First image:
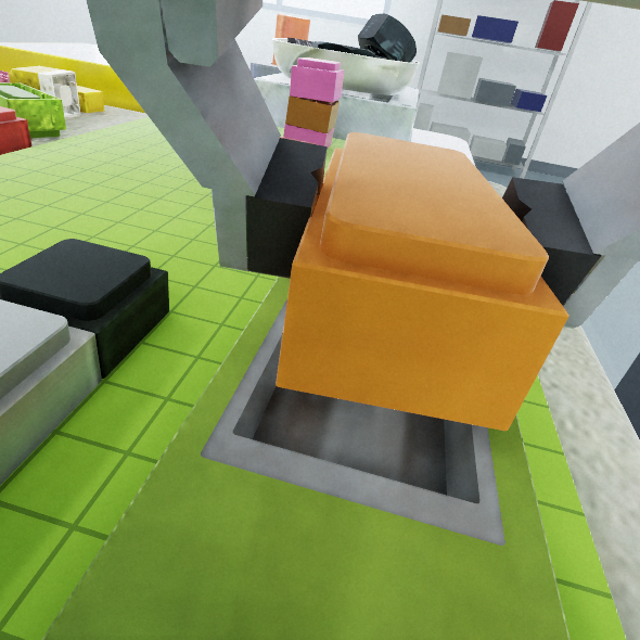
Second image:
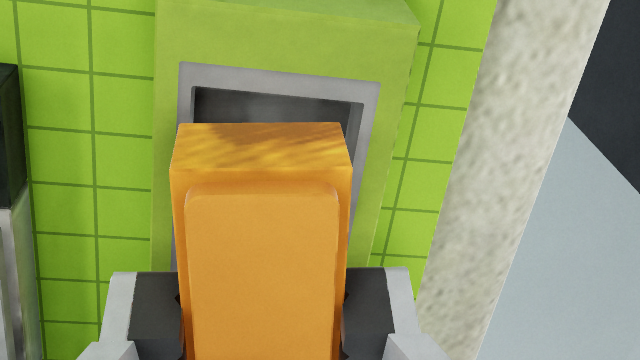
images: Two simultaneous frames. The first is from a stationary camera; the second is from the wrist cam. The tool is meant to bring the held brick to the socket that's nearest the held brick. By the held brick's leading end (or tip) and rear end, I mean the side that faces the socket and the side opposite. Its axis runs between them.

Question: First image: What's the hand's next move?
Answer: Turn the held brick 6° clockwise, as seen from its rear end. Then guide it straight in.
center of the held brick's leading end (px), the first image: (385, 293)
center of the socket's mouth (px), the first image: (376, 333)
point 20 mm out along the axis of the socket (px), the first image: (399, 246)
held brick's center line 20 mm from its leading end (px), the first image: (411, 195)
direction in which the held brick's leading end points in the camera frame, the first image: [-0.15, 0.85, 0.50]
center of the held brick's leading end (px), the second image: (261, 253)
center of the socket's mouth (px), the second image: (263, 229)
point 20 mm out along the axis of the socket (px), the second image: (263, 284)
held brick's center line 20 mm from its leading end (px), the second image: (263, 314)
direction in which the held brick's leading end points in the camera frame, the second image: [-0.09, -0.49, 0.86]
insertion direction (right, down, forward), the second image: [-0.08, -0.51, 0.86]
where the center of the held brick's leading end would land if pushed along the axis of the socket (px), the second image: (261, 228)
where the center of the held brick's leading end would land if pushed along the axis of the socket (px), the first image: (374, 332)
